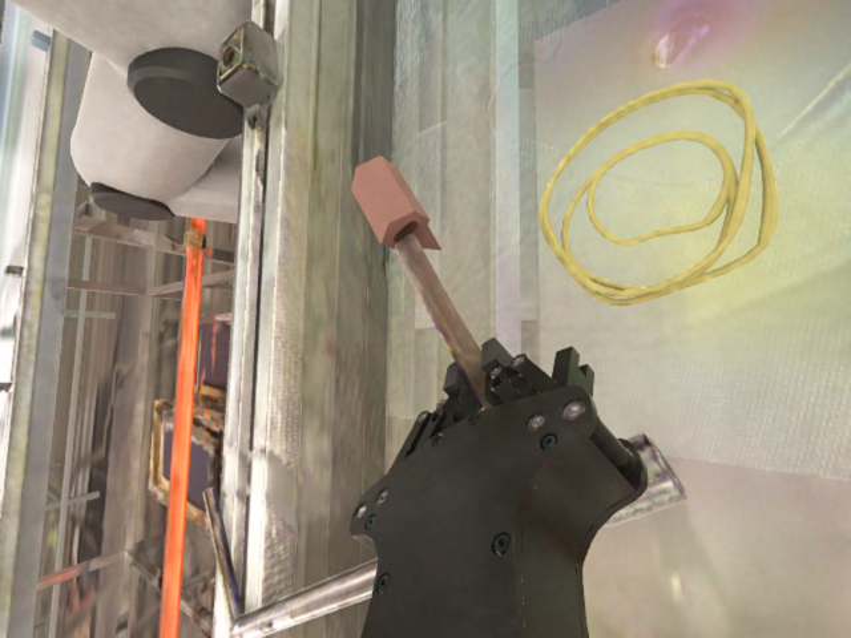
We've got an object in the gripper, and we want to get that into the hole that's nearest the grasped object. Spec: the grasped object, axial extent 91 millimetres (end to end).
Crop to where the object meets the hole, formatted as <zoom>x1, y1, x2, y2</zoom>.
<zoom>360, 170, 500, 310</zoom>
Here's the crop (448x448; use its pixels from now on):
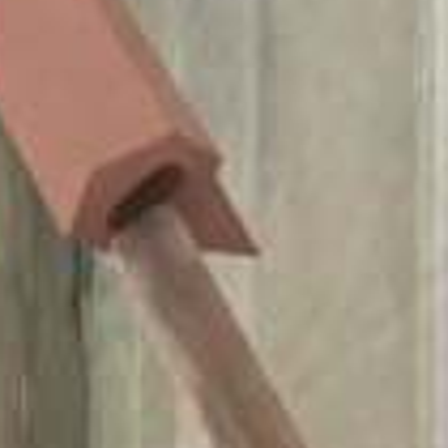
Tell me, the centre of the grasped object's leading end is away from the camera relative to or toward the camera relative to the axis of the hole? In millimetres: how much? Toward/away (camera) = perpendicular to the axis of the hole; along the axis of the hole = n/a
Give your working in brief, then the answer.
Leading end at x=138, y=226, hole at x=145, y=199
Gap along the axis ≈ 0.6 mm
Pushed straight in, it lands at x=137, y=223
Its miss has a component of 16.3 px away from the camera
Scale that way ≈ 3.91 px/mm
Offset = 16.3 / 3.91 = 4.2 mm
Final answer: away, 4.2 mm
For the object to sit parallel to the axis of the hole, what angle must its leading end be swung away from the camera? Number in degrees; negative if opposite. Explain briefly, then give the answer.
If it were straight, the object would be seen about 55° from end-on
It's seen about 65° from end-on
Its tail end leans 65 - 55 = 10° away from the camera, so its leading end points toward the camera
Final answer: +10
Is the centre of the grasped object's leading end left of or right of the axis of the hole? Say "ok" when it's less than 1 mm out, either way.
left
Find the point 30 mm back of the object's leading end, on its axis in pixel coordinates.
x=233, y=390
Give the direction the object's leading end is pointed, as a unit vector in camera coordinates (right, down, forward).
[-0.48, -0.85, 0.22]
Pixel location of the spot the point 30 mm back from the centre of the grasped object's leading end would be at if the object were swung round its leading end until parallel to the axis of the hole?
x=227, y=379
